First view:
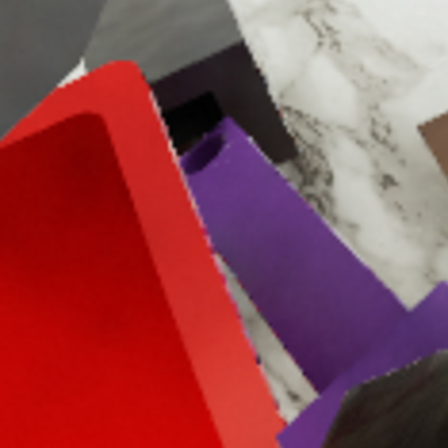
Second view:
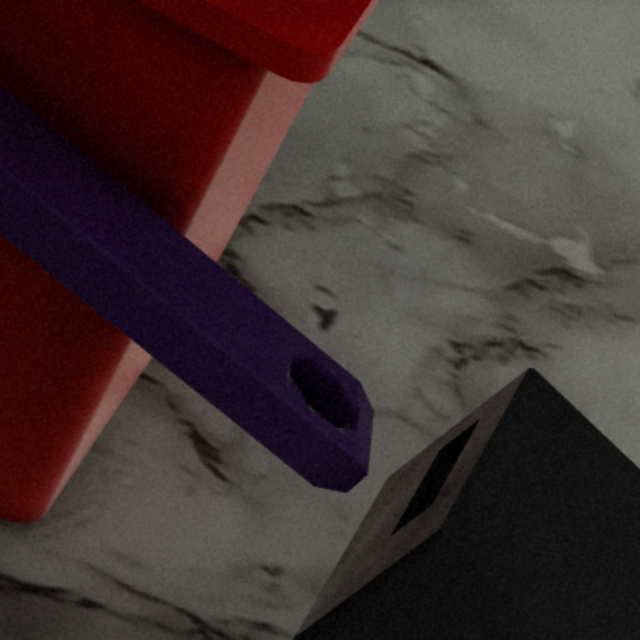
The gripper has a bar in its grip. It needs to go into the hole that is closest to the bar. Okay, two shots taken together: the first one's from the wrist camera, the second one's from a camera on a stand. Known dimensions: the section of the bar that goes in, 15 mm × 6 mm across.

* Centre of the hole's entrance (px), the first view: (178, 125)
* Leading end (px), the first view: (202, 150)
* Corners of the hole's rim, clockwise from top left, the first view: (128, 128), (211, 90), (228, 123), (146, 160)
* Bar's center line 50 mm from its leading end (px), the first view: (288, 258)
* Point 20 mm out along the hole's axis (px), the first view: (191, 175)
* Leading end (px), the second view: (361, 452)
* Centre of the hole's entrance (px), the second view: (435, 476)
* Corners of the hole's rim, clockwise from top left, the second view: (439, 449), (480, 417), (431, 505), (389, 537)
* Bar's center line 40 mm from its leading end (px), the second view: (77, 221)
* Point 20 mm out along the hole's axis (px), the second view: (301, 351)
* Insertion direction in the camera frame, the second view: [0.72, 0.66, 0.21]
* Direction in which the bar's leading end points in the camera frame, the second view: [0.72, 0.59, 0.36]
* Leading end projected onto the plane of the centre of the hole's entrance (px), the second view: (413, 501)
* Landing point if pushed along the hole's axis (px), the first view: (197, 131)
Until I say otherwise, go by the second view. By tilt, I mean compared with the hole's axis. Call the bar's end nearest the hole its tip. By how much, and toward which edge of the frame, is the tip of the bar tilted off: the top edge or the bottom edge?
3° toward the top edge
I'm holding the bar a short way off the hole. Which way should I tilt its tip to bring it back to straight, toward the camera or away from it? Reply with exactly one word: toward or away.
toward
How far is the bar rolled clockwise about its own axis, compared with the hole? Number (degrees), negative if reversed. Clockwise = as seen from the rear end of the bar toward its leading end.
-15
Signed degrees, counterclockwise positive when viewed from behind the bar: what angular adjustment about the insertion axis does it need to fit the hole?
-15
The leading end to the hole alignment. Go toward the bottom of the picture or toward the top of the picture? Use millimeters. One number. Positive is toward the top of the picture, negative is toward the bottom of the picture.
+4
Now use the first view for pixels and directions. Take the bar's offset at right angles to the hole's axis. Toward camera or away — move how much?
2 mm toward the camera.
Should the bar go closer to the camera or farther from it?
Closer
